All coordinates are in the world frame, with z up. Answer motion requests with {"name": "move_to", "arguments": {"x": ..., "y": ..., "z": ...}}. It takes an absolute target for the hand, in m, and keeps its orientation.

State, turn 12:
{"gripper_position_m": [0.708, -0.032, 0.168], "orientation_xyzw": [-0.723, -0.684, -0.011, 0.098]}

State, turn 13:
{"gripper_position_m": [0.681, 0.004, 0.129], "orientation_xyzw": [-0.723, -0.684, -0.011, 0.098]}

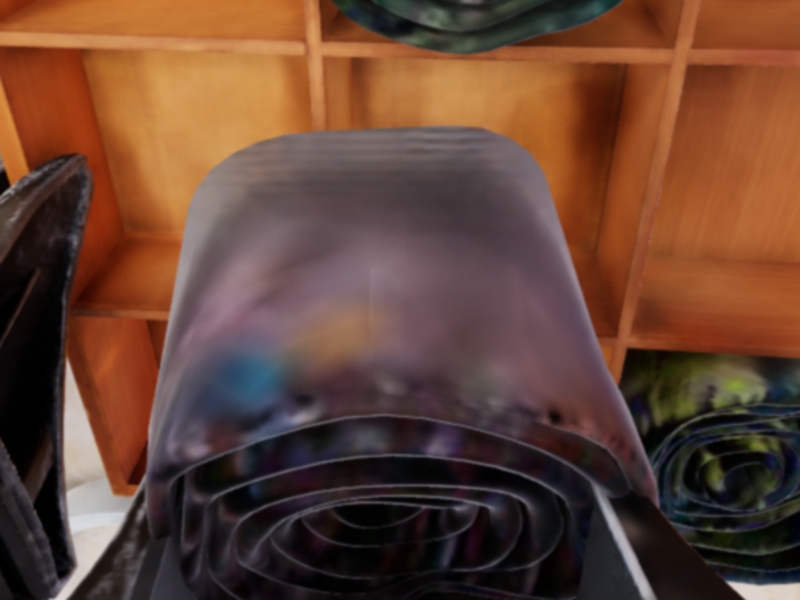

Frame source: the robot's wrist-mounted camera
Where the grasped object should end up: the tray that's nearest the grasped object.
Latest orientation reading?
[-0.723, -0.684, -0.011, 0.098]

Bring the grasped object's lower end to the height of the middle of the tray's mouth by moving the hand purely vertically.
{"name": "move_to", "arguments": {"x": 0.681, "y": 0.004, "z": 0.099}}
